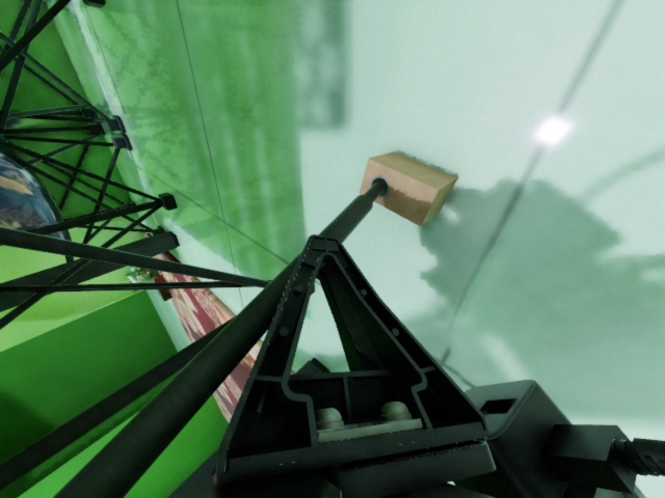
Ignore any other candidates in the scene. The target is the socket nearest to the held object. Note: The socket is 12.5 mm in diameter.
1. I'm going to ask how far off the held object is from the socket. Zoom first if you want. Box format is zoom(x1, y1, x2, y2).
zoom(320, 130, 430, 240)
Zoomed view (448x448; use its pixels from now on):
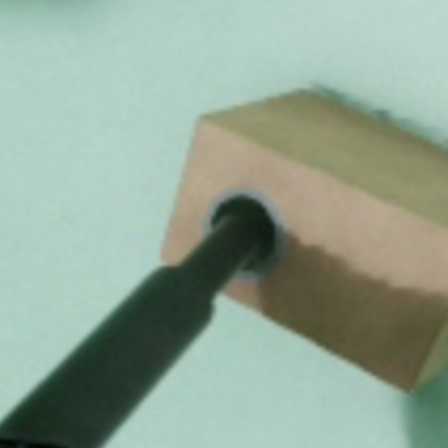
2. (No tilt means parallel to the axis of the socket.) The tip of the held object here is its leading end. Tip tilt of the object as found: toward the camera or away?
As found, the tip is tilted 2° away from the camera.
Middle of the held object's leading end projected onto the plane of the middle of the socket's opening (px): [249, 230]
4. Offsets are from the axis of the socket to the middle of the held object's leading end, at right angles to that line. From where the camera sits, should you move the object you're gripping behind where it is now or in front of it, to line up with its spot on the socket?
Behind
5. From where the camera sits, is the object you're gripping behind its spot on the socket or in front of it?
In front
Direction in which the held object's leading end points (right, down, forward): [0.52, -0.58, 0.63]
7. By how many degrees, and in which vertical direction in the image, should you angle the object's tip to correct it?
13° down
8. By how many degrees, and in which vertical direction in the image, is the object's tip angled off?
13° up
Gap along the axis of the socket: 0.003 m
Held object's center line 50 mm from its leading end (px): [89, 395]
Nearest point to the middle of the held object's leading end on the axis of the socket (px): [232, 238]
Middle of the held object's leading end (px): [239, 234]
